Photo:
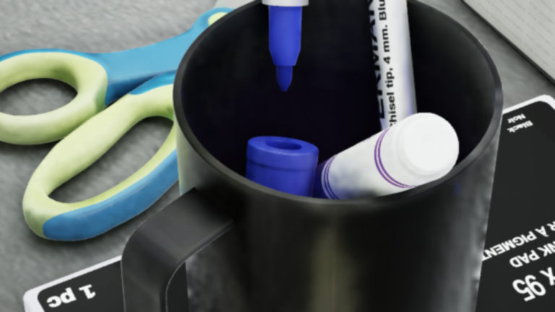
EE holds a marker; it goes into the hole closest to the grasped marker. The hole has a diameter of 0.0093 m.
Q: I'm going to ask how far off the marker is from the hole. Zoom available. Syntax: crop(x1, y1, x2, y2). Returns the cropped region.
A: crop(200, 0, 410, 210)
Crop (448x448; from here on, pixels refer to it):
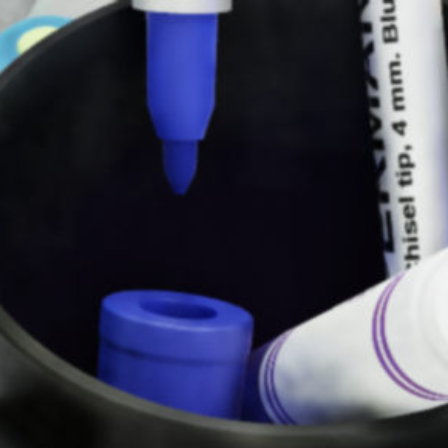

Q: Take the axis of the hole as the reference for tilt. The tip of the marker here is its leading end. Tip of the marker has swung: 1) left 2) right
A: 2

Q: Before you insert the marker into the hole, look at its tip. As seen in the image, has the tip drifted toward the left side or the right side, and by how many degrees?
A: The right side, 5 degrees

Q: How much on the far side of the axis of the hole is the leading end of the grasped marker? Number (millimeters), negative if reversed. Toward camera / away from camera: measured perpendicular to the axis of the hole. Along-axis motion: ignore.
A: -1.9

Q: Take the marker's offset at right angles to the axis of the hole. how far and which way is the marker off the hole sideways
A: 1.5 mm left

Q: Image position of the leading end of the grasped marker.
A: [179, 193]

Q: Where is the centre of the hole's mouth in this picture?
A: [178, 309]

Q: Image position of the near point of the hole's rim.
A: [177, 317]

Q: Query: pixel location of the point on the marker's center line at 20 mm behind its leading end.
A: [182, 32]

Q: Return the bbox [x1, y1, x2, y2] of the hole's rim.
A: [140, 299, 215, 318]

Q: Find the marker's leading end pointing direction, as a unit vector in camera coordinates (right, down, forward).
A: [-0.02, 0.98, 0.19]

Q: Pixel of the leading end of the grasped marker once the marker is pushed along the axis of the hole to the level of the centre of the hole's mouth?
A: [165, 311]

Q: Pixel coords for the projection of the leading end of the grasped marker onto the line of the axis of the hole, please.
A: [191, 191]
